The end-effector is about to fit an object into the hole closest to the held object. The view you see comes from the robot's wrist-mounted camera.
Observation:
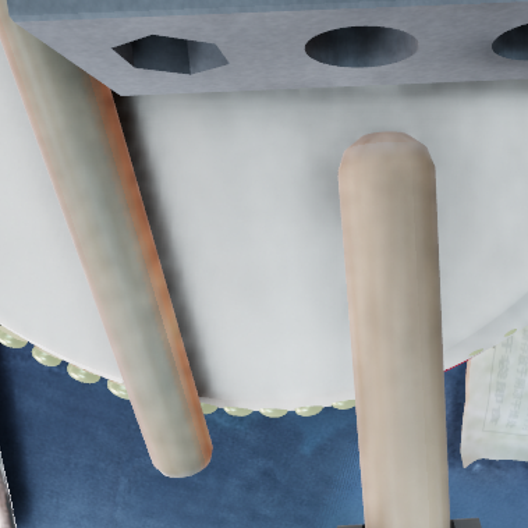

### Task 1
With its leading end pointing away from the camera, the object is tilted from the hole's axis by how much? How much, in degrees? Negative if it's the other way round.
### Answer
-0.1
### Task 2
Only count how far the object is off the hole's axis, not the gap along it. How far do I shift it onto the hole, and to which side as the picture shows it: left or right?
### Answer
3 mm to the left
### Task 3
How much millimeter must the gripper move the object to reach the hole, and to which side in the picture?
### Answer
3 mm to the left
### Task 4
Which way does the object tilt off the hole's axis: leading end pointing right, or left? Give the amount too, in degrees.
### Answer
left, 0.6°
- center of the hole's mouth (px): (362, 48)
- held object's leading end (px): (384, 137)
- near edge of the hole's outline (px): (360, 25)
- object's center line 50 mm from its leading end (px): (402, 441)
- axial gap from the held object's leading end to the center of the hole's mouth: 13 mm
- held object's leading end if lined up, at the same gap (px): (367, 138)
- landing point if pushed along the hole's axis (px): (380, 47)
